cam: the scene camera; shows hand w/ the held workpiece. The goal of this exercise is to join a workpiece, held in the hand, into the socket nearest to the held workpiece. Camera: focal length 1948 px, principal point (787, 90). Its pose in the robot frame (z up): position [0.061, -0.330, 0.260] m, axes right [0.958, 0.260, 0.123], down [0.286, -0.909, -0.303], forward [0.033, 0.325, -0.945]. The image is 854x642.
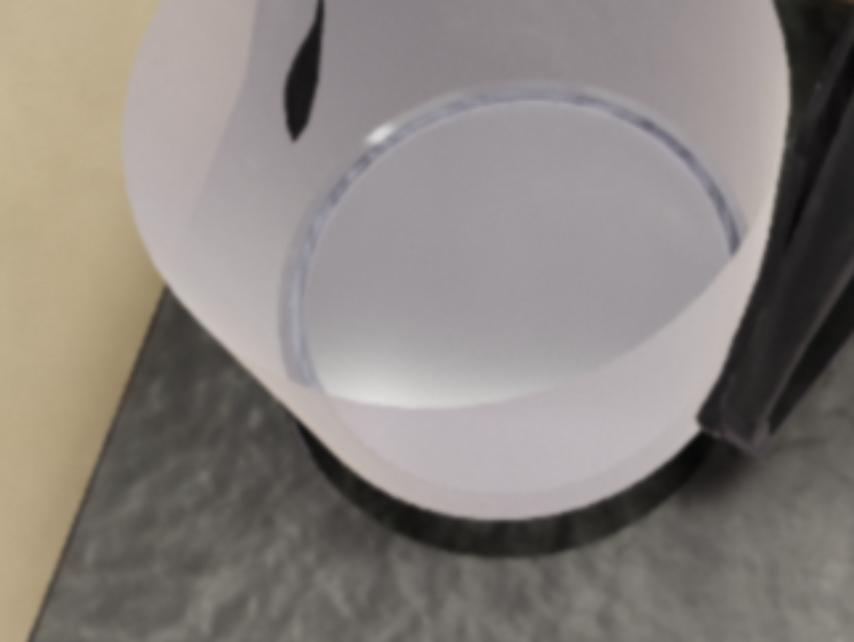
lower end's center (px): (519, 291)
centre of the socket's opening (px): (514, 312)
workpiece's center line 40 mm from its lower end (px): (466, 121)
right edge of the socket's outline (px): (752, 318)
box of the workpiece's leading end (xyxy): [280, 85, 756, 523]
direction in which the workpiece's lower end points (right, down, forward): [0.00, 0.49, 0.87]
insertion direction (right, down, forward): [-0.12, 0.30, 0.95]
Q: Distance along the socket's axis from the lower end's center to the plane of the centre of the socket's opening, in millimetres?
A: Hard to tell when looking along the axis: roughly 2 to 26 mm. A side view would settle it.
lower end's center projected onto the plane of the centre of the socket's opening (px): (520, 309)
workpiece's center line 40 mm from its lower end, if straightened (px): (516, 203)
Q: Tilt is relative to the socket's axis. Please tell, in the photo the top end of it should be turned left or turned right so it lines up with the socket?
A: right
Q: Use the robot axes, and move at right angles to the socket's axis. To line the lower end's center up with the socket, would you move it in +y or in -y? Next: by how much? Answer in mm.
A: -y, 0.6 mm
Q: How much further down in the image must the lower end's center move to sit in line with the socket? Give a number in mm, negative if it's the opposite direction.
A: 0.4
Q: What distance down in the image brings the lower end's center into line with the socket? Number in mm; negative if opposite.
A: 0.4
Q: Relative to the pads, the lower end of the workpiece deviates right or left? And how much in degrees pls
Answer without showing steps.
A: right, 1°
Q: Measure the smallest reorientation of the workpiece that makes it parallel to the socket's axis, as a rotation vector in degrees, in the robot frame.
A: [9, 10, 0]
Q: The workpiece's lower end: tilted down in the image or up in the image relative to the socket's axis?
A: down
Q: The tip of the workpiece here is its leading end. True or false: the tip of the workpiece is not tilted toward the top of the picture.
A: True
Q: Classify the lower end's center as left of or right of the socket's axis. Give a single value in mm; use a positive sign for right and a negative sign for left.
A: 0.6
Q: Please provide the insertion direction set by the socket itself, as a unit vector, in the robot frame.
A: [0.00, 0.00, -1.00]
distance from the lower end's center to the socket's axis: 0.8 mm
